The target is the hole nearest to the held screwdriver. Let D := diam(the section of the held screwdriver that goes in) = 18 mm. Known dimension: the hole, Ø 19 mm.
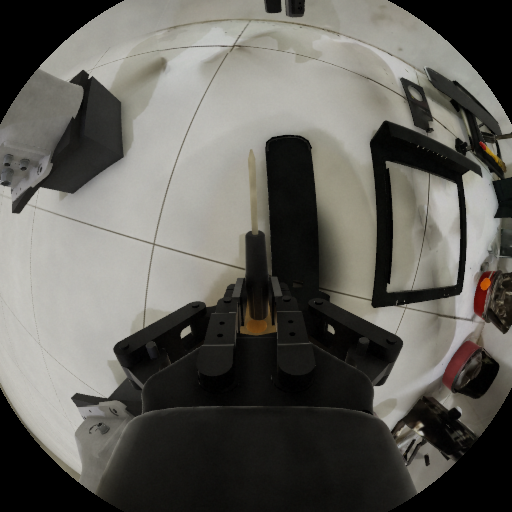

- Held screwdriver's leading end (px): [258, 314]
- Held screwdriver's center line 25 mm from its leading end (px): [257, 295]
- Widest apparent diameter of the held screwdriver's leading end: 18 px
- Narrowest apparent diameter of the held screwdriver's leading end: 13 px
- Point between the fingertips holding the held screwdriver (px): [257, 292]
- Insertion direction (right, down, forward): [0.04, 0.90, 0.44]
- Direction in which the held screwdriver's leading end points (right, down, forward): [0.04, 0.83, 0.55]
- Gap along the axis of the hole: 7.9 mm
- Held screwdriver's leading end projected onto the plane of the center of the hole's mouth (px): [258, 320]
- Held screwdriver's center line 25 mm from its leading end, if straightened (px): [257, 292]

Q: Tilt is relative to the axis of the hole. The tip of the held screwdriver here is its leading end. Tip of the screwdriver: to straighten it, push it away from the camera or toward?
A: Toward

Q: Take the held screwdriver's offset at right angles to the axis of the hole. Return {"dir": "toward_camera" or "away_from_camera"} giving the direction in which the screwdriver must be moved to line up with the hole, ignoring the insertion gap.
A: {"dir": "toward_camera"}

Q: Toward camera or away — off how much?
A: 6.3 mm away from the camera.
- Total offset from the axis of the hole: 6.7 mm
